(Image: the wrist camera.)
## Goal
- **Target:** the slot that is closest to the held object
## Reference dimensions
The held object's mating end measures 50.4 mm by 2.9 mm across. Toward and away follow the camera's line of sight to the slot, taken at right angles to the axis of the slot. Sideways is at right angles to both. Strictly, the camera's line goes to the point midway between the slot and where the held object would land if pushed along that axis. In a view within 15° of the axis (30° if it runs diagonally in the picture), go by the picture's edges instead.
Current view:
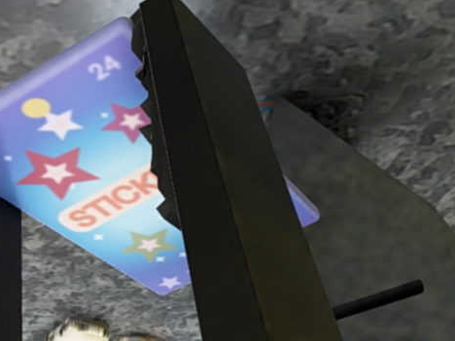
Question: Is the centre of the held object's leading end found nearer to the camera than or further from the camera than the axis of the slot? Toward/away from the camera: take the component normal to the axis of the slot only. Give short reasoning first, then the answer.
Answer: Leading end at (238, 256), slot at (330, 315)
Gap along the axis ≈ 26.4 mm
Pushed straight in, it lands at (284, 292)
Its miss has a component of 50.4 px further from the camera
Scale that way ≈ 3.31 px/mm
Offset = 50.4 / 3.31 = 15.2 mm
Final answer: further

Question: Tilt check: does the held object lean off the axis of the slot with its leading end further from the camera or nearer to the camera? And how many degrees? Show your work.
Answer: Leading end at (238, 256)
50 mm back along its center line: (124, 168)
If it were straight, that would be at (126, 167)
The difference has a component of 1.5 px further from the camera
At about 3.06 px/mm, that's 1.5 / 3.06 = 0.5 mm
Its back end leans asin(0.5 / 50) = 1° that way, so its leading end points nearer to the camera
Final answer: 1 degree nearer

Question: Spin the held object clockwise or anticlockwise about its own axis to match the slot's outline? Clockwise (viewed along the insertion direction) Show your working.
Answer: Across its leading end, its midline runs from (164, 292) to (318, 217)
Matched to the slot, that would run from (163, 285) to (320, 224)
So it's rolled about 5° anticlockwise
Final answer: clockwise

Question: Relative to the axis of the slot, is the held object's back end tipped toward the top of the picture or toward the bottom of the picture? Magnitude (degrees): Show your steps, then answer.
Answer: Leading end at (238, 256)
50 mm back along its center line: (124, 168)
If it were straight, that would be at (126, 167)
The difference has a component of 2.0 px toward the bottom of the picture
At about 4.58 px/mm, that's 2.0 / 4.58 = 0.4 mm
Its back end leans asin(0.4 / 50) = 0° that way
Final answer: 0 degrees
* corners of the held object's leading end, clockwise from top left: (163, 287), (316, 212), (319, 222), (165, 296)
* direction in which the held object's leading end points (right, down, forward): [0.58, 0.54, 0.61]
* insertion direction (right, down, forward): [0.57, 0.55, 0.61]
